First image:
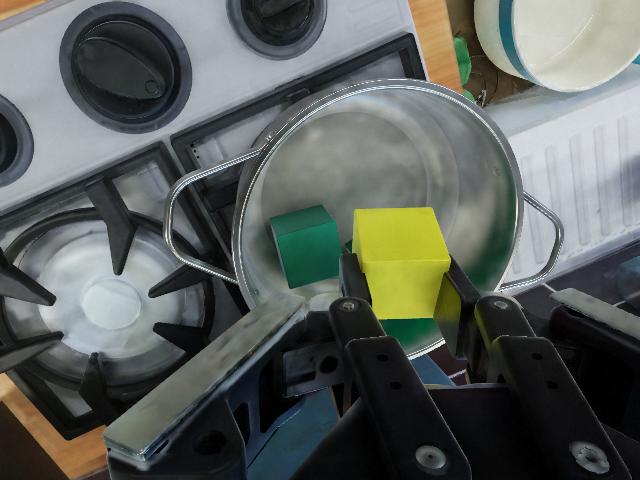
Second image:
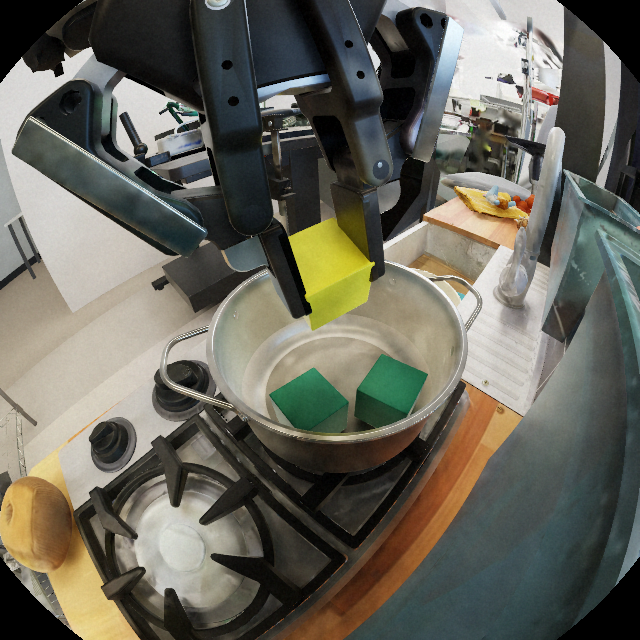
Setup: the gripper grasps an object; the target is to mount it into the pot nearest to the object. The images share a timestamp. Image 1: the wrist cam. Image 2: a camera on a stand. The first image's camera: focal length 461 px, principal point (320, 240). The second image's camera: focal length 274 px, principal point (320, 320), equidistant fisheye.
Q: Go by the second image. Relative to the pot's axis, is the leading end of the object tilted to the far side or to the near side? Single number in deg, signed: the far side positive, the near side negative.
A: 21.4
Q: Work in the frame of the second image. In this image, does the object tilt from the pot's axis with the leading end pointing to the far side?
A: Yes
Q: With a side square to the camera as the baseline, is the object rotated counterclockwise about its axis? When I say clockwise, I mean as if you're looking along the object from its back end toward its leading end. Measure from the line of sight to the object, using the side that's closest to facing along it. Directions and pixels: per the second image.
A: Yes
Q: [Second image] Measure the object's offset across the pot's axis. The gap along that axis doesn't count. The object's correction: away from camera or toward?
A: Toward the camera.
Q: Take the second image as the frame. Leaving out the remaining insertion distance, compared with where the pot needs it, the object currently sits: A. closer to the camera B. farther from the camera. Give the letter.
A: B
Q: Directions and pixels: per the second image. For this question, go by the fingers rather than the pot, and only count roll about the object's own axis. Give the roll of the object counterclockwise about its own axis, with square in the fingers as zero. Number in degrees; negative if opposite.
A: 0.9
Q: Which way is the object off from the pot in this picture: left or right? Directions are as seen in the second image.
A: left
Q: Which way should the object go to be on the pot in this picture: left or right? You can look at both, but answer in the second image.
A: right
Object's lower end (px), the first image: (389, 237)
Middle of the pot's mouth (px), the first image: (386, 238)
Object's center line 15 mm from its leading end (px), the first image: (395, 263)
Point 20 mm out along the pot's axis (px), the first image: (404, 257)
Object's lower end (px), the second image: (324, 292)
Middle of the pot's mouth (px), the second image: (336, 316)
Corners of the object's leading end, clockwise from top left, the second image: (282, 284), (334, 258), (367, 301), (312, 332)
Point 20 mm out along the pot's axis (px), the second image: (336, 283)
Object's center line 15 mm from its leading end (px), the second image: (323, 273)
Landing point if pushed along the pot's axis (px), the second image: (325, 312)
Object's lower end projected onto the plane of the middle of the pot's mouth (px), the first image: (379, 226)
